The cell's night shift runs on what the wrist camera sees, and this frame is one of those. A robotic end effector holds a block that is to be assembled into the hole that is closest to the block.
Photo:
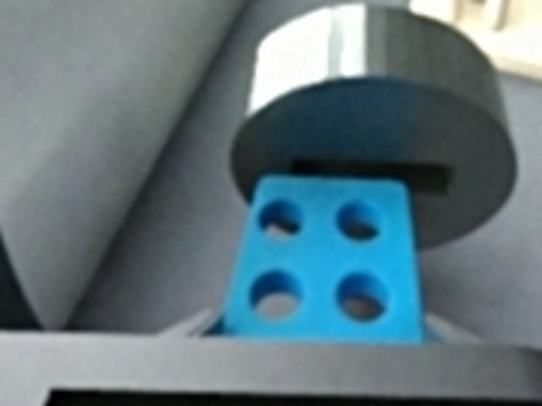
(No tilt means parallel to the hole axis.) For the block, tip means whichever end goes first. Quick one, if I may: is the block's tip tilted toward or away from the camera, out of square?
Away
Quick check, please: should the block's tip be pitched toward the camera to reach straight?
Yes
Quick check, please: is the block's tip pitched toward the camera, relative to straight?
No
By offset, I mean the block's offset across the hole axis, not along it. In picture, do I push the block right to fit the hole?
Yes
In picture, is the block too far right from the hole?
No
